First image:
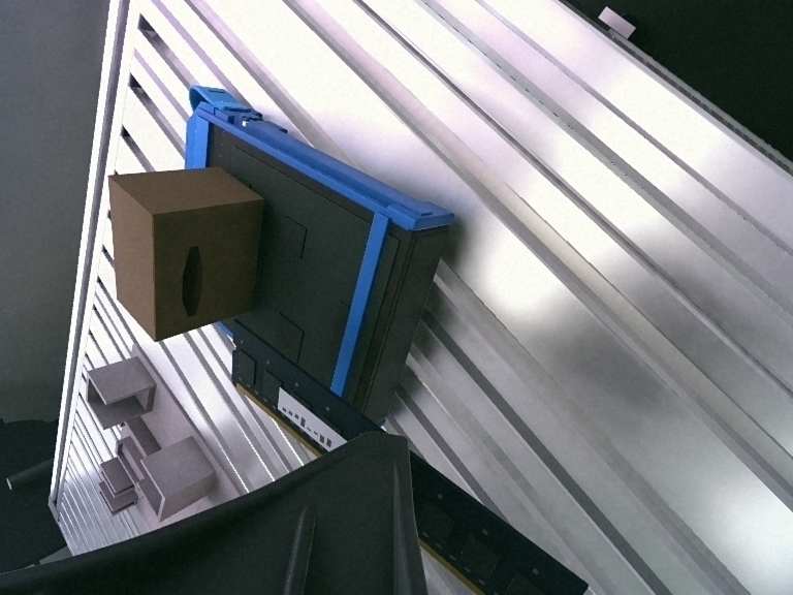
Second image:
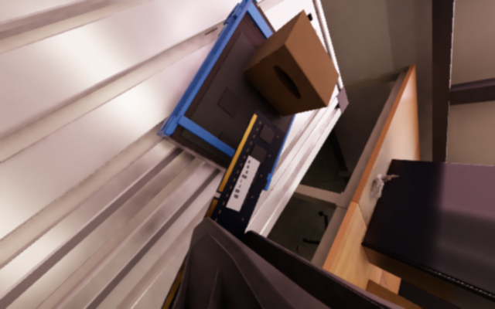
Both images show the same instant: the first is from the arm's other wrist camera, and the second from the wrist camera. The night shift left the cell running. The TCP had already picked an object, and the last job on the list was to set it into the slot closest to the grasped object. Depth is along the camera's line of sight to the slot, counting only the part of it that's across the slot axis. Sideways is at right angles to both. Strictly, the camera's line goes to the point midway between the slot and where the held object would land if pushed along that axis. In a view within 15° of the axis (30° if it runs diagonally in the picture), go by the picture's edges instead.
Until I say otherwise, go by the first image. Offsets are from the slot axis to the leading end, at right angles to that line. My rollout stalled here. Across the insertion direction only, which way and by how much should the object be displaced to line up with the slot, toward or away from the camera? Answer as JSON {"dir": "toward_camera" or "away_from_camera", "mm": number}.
{"dir": "away_from_camera", "mm": 1.0}
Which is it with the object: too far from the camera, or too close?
Too close to the camera, 1.0 mm.
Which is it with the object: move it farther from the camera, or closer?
Move it farther from the camera, 1.0 mm.
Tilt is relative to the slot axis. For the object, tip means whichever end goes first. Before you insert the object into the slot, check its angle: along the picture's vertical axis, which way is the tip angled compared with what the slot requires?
Down
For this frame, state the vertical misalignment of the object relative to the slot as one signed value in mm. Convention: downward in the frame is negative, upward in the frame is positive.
-7.9 mm
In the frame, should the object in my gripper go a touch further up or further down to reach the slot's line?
up
